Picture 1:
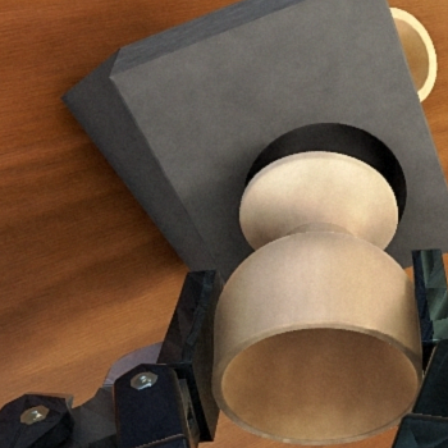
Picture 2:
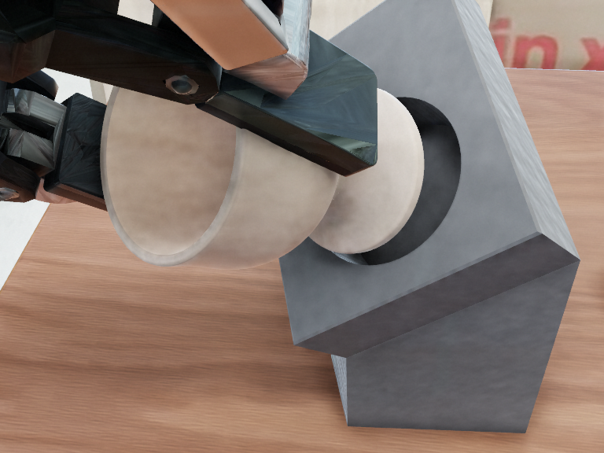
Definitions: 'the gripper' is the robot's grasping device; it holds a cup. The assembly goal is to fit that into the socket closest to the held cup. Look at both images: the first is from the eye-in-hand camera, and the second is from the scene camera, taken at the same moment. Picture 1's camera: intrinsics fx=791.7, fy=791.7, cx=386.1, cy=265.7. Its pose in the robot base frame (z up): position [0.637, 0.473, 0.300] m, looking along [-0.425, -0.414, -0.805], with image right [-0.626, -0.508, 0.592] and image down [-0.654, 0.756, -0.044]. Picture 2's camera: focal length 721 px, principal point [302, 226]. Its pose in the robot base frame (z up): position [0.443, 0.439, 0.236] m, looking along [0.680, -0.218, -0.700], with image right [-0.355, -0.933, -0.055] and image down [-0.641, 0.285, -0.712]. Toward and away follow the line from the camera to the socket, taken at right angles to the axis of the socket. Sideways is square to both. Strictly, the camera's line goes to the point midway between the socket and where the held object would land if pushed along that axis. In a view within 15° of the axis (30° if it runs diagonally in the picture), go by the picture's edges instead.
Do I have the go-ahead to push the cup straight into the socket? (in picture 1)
No. Tilt the cup's back end 7 deg right and 13 deg to the near side, pivoting on its leading end. Shift the cup 2.4 mm right. Then slide it straight in.
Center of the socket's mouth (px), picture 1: [326, 199]
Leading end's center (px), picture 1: [319, 210]
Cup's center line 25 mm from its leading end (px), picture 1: [320, 279]
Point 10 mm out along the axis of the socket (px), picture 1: [329, 217]
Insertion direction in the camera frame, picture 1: [-0.16, -0.53, 0.83]
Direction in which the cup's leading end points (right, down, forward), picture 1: [-0.07, -0.73, 0.68]
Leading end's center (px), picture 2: [357, 170]
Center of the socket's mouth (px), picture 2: [380, 179]
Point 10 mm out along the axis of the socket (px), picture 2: [357, 166]
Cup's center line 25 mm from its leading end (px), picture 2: [284, 161]
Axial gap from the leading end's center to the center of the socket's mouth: 6.7 mm
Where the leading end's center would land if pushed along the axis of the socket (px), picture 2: [372, 179]
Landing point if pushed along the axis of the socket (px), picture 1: [317, 198]
